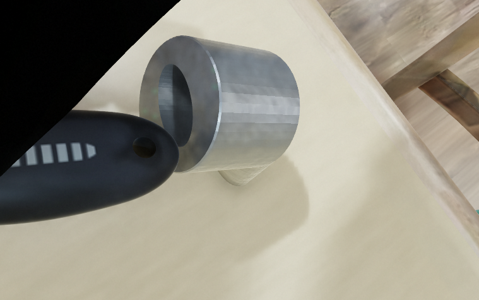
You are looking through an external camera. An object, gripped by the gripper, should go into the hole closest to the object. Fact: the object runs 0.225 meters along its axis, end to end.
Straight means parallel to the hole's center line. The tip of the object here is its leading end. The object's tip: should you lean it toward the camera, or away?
away

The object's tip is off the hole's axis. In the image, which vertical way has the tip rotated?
Up

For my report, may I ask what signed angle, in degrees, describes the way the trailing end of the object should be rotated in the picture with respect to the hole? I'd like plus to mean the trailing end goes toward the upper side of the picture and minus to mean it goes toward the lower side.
+4°

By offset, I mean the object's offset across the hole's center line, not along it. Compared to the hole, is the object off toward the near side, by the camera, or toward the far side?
Toward the near side, 5.3 mm.

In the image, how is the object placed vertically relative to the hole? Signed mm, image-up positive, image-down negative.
-14.8 mm

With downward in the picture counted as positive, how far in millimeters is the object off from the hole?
+14.8 mm

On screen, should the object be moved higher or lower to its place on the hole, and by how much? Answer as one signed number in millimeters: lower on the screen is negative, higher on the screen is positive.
+14.8 mm
